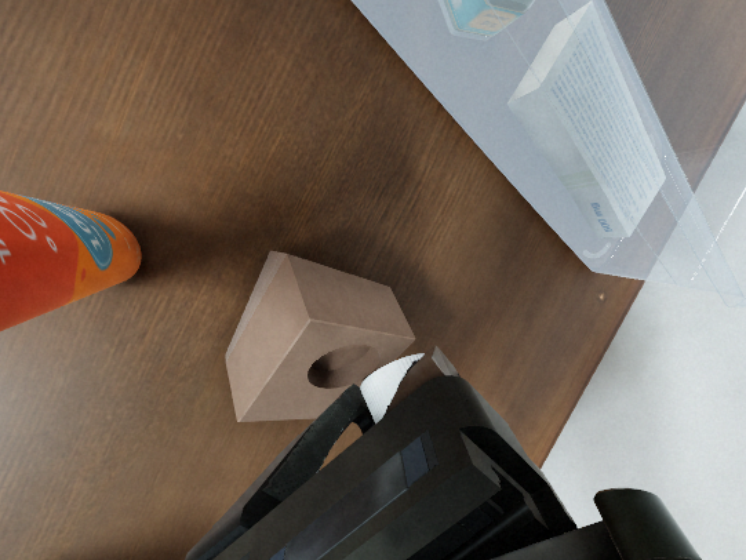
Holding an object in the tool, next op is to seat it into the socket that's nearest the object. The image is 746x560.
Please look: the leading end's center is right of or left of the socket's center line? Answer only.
Right

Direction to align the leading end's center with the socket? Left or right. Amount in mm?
18 mm left

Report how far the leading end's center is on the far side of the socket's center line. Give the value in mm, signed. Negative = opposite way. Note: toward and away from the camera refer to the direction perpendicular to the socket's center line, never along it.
-7

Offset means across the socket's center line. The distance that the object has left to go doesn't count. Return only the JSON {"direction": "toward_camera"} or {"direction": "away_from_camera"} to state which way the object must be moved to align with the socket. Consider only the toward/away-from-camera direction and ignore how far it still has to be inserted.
{"direction": "away_from_camera"}

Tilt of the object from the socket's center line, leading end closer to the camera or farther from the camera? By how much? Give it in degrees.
10° closer
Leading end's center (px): (396, 373)
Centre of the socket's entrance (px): (345, 368)
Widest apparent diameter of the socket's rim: 76 px
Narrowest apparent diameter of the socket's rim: 38 px
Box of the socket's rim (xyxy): [307, 344, 380, 388]
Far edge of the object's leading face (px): (398, 384)
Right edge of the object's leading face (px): (432, 358)
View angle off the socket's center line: 60°
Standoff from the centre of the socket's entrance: 15 mm
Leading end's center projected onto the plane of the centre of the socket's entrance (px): (383, 343)
